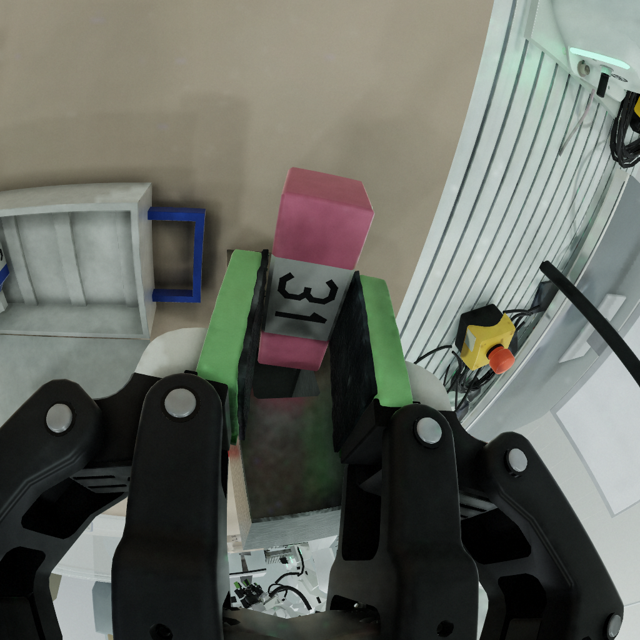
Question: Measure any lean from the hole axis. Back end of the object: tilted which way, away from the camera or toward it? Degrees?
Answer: Toward the camera, 4.8°
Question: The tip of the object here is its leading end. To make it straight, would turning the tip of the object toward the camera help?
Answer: Yes
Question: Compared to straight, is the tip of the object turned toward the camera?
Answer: No
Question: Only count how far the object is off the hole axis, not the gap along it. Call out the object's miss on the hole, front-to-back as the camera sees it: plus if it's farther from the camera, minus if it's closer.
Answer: +8.7 mm
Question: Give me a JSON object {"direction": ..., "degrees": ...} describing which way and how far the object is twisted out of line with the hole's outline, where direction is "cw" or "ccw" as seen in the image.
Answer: {"direction": "cw", "degrees": 13.1}
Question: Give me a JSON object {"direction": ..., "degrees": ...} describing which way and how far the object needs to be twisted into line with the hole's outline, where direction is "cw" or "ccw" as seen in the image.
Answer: {"direction": "ccw", "degrees": 13.1}
